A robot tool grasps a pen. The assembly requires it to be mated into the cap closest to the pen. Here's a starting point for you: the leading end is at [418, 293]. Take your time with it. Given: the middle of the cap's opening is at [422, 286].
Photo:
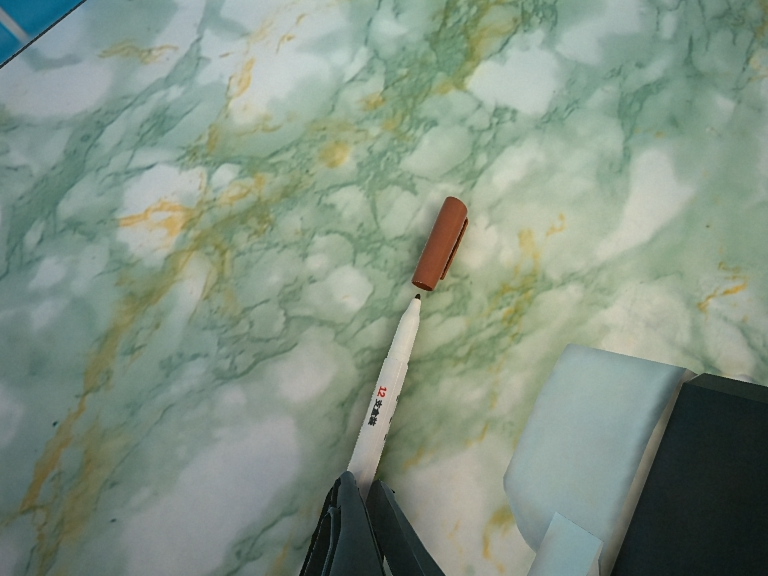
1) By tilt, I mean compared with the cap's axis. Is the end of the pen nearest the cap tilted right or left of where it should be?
left
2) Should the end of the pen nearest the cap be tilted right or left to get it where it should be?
right
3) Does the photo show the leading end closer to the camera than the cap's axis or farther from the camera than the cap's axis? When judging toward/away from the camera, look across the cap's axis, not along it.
Farther
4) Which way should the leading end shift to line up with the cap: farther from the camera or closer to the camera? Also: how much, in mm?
Closer, 5 mm
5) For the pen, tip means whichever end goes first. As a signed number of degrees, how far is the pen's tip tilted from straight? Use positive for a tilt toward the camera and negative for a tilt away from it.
-11°
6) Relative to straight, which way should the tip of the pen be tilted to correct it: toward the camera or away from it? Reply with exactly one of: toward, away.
toward
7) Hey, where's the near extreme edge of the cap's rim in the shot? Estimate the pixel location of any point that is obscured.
[423, 283]
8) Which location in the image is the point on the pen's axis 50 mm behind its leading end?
[383, 403]
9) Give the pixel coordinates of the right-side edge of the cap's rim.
[432, 290]
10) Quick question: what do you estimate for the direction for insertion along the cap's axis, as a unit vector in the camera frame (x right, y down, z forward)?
[0.40, -0.89, 0.21]
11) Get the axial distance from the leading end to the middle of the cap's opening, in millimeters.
3 mm
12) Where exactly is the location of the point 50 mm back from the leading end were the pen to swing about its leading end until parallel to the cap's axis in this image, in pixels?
[373, 400]
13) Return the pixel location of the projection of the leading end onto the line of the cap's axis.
[419, 291]
